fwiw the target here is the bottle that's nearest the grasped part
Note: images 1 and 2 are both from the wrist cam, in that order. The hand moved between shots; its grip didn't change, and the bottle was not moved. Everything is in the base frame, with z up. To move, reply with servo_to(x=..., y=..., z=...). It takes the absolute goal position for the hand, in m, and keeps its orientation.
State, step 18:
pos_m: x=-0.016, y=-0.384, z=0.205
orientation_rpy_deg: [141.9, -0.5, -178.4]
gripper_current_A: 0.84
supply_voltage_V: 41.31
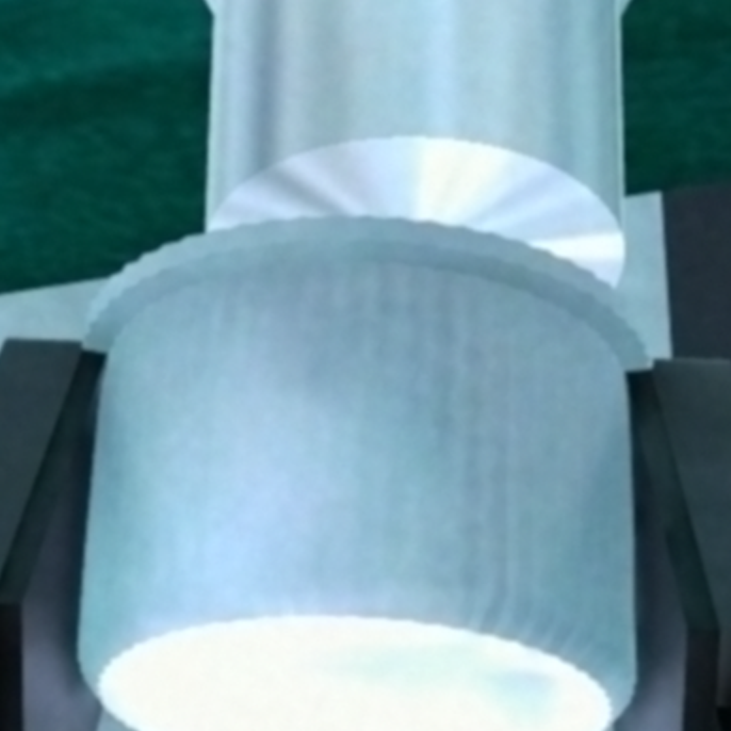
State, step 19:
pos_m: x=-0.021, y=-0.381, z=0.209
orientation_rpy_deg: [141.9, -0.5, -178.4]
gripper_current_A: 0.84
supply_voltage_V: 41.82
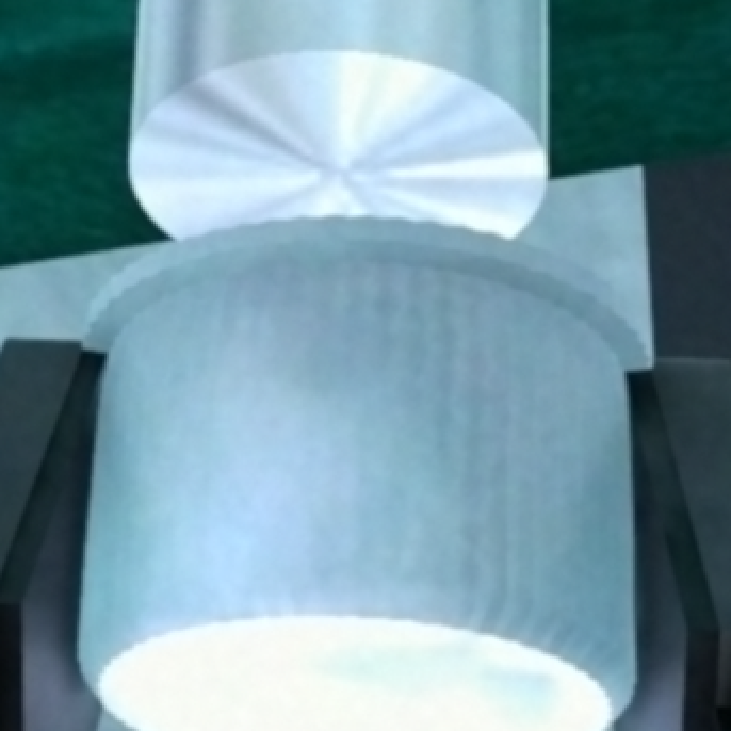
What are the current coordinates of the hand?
x=-0.021, y=-0.381, z=0.209
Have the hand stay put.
servo_to(x=-0.021, y=-0.381, z=0.209)
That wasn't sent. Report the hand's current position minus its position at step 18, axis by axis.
x=-0.005, y=0.003, z=0.004
